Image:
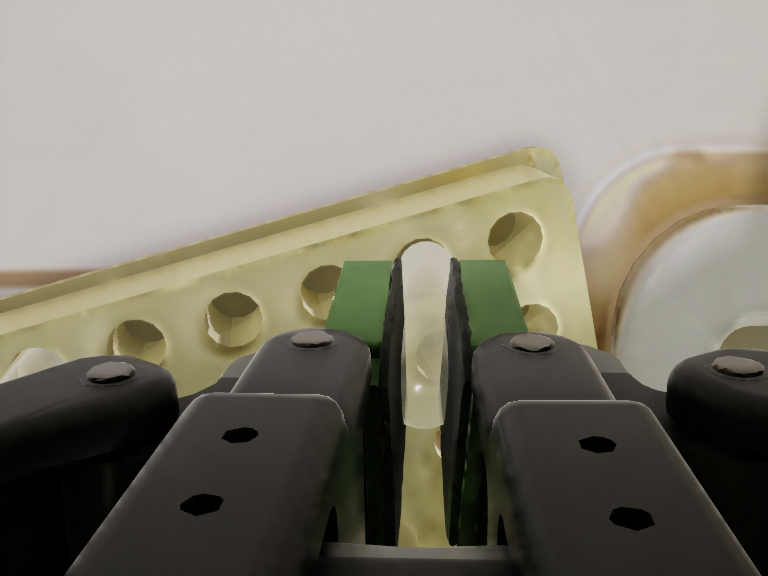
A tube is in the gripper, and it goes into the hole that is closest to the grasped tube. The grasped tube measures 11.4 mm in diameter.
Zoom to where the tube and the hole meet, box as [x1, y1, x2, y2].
[350, 200, 510, 360]
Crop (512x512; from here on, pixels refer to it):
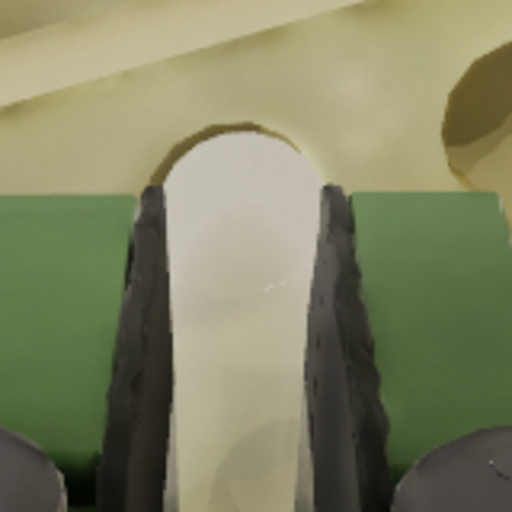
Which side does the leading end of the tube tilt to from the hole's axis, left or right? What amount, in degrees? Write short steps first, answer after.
Leading end at (243, 213)
50 mm back along its center line: (239, 470)
If it were straight, that would be at (434, 461)
The difference has a component of 190.8 px left
At about 20.17 px/mm, that's 190.8 / 20.17 = 9.5 mm
Its rear end leans asin(9.5 / 50) = 11° that way, so its leading end points right
So: Right, 11°
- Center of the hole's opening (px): (233, 210)
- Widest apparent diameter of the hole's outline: 182 px
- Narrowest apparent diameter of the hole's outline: 172 px
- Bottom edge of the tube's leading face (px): (242, 296)
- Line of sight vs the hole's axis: 18°
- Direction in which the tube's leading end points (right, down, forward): [0.05, -0.27, 0.96]
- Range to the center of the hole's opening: 18.4 cm
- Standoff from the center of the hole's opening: 3.6 mm
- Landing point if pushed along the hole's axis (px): (233, 201)
